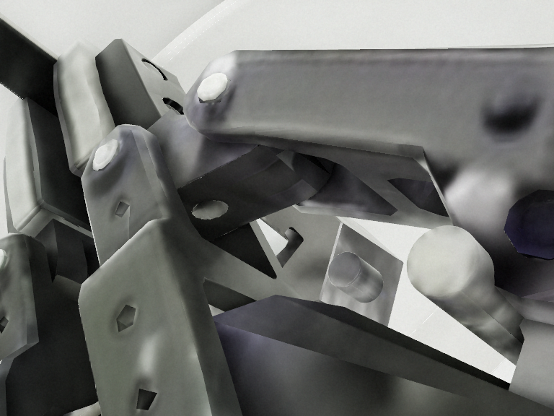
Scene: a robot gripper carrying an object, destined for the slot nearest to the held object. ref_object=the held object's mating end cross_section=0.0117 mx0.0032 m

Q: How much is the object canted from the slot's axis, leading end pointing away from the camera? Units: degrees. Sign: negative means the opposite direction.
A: -3

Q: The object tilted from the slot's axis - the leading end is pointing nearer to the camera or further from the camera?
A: nearer

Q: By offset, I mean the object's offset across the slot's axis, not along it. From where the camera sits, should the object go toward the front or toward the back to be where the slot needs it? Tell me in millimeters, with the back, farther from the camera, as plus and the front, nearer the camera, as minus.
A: +5 mm

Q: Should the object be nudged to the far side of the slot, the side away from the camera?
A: Yes

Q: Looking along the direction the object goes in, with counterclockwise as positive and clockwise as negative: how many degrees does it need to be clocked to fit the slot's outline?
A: 9°

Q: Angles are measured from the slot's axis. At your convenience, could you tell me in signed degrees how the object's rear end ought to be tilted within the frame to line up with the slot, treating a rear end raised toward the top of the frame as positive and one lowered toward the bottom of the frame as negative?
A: -7°

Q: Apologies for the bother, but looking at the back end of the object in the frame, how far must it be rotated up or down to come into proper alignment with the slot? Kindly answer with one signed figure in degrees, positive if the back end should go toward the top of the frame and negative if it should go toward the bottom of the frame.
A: -7°

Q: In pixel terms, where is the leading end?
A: [274, 252]

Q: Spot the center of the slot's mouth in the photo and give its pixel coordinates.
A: [279, 254]

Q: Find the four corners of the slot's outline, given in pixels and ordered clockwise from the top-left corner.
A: [290, 225], [304, 239], [268, 285], [256, 269]

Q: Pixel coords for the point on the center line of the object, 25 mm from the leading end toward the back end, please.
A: [211, 205]

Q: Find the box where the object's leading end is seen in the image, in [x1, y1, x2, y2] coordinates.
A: [257, 235, 291, 269]

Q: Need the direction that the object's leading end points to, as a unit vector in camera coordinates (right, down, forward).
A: [0.61, 0.50, 0.61]

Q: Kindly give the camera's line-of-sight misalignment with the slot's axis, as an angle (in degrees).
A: 46

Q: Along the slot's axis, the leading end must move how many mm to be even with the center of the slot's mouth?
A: 7 mm

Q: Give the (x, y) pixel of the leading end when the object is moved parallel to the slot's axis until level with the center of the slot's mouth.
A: [289, 260]

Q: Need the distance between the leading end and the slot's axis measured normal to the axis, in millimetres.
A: 5
